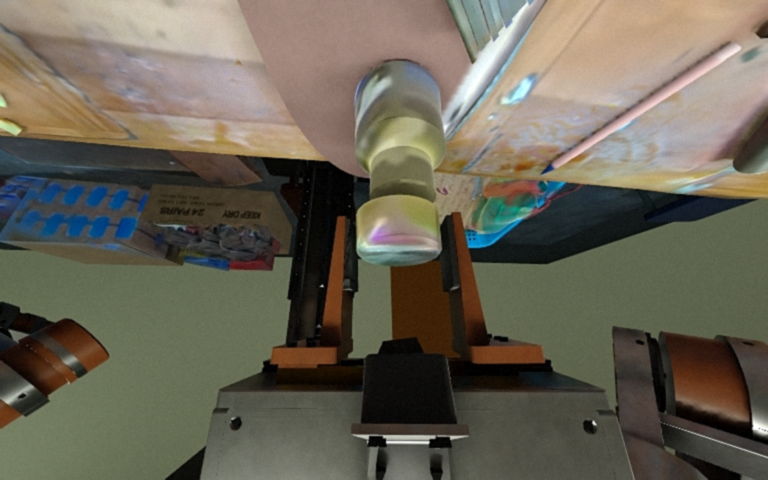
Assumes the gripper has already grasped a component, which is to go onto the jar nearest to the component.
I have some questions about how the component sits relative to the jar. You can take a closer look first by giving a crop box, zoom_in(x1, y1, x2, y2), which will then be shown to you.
zoom_in(320, 140, 460, 280)
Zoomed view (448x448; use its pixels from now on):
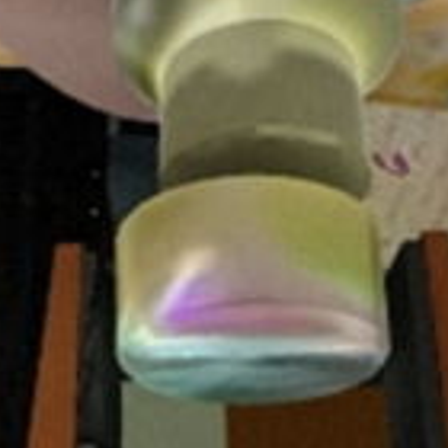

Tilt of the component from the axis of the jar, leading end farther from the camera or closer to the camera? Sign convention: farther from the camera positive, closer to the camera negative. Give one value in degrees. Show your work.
If it were straight, the component would be seen about 63° from end-on
It's seen about 63° from end-on
Its rear end leans 63 - 63 = 0°
So: 0

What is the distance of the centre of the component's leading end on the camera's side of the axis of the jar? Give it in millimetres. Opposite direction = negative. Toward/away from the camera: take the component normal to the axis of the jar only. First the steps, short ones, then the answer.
Leading end at [247, 249], jar at [265, 188]
Gap along the axis ≈ 10.5 mm
Pushed straight on, it lands at [244, 199]
Its miss has a component of 9.0 px farther from the camera
Scale that way ≈ 2.86 px/mm
Offset = 9.0 / 2.86 = 3.1 mm
So: -3.1

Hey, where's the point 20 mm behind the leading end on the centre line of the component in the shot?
[251, 354]

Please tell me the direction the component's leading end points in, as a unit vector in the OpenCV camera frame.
[-0.01, -0.93, 0.37]

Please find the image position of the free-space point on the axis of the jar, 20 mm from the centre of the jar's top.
[271, 289]

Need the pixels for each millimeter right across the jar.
5.5

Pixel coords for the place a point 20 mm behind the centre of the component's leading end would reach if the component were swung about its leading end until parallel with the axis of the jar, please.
[251, 354]

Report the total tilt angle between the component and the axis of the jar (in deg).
0 degrees
